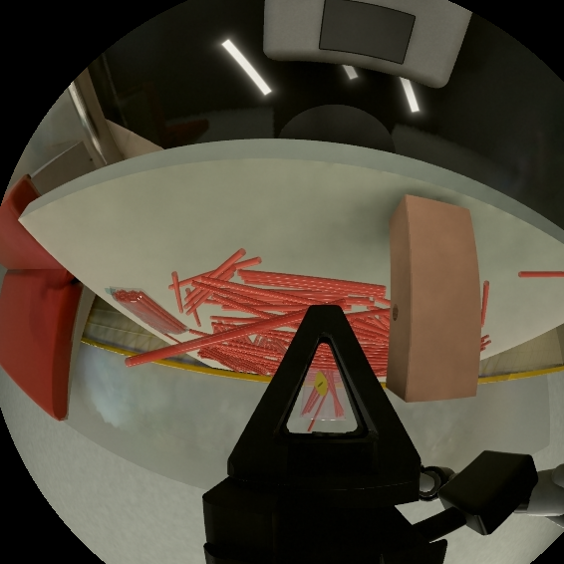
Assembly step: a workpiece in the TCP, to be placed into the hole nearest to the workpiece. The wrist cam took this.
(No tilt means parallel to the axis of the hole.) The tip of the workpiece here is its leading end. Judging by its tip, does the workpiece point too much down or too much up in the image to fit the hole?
up
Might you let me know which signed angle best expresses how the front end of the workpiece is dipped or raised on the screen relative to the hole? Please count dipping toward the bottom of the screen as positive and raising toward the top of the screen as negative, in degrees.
-19°
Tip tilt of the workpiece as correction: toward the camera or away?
As correction, the tip should be tilted 9° toward the camera.
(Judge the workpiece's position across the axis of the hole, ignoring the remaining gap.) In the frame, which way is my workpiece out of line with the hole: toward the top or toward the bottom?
top
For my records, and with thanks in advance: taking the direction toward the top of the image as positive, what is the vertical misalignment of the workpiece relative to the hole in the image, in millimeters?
+3 mm
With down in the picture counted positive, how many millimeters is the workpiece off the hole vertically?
-3 mm
